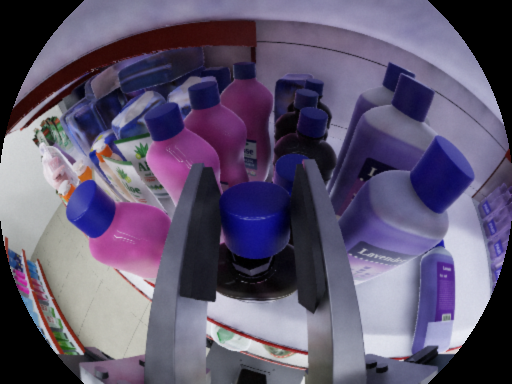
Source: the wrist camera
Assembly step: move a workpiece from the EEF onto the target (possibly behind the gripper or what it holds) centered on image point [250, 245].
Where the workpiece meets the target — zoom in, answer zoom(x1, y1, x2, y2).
zoom(200, 190, 340, 330)
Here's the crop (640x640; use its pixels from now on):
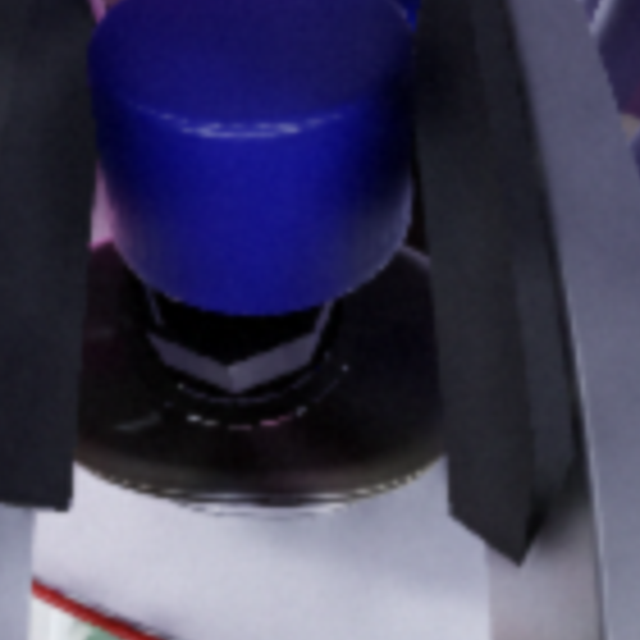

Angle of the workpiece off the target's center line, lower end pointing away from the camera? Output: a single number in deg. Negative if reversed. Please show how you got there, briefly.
If it were straight, the workpiece would be seen about 24° from end-on
It's seen about 47° from end-on
Its upper end leans 47 - 24 = 23° away from the camera, so its lower end points toward the camera
Answer: -23

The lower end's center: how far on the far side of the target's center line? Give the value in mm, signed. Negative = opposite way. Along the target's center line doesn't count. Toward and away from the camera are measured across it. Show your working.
Lower end at (259, 199), target at (231, 255)
Gap along the axis ≈ 8.9 mm
Pushed straight on, it lands at (261, 234)
Its miss has a component of 18.1 px away from the camera
Scale that way ≈ 8.92 px/mm
Offset = 18.1 / 8.92 = 2.0 mm
Answer: 2.0
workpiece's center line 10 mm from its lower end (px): (254, 115)
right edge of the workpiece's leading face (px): (406, 184)
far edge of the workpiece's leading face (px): (246, 111)
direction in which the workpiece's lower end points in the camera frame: [0.04, 0.87, 0.49]
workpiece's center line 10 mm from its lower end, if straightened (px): (256, 151)
